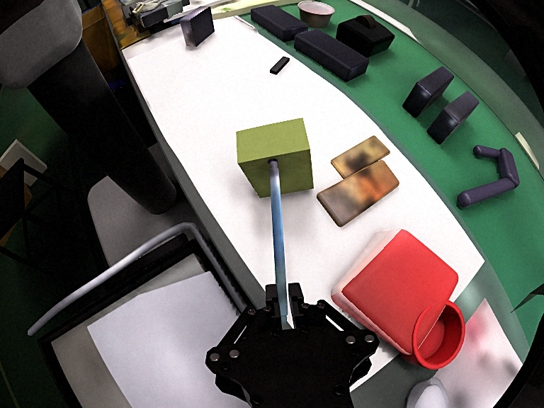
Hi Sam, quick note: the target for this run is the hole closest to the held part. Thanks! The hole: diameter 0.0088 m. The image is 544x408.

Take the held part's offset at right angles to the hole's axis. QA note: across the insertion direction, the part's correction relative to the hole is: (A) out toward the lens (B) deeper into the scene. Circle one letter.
B
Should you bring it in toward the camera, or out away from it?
Out away from it
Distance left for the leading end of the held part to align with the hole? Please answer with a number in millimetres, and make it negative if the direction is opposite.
1
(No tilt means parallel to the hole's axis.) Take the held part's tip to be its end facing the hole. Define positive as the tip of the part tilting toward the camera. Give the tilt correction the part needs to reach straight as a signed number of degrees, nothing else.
-5
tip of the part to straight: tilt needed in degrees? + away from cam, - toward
+5°
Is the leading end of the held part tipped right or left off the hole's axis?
Right
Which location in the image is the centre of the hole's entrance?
(272,161)
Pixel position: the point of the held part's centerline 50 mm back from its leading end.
(277,219)
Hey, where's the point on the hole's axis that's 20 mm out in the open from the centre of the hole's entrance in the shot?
(275,181)
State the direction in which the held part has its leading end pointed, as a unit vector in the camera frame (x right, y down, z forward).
[-0.05, -0.96, 0.28]
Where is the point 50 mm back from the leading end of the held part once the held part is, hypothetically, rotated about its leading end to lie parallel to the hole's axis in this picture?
(280,217)
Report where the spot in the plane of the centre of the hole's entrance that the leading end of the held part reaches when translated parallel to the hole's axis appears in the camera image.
(273,159)
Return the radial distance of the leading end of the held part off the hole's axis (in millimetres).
3 mm
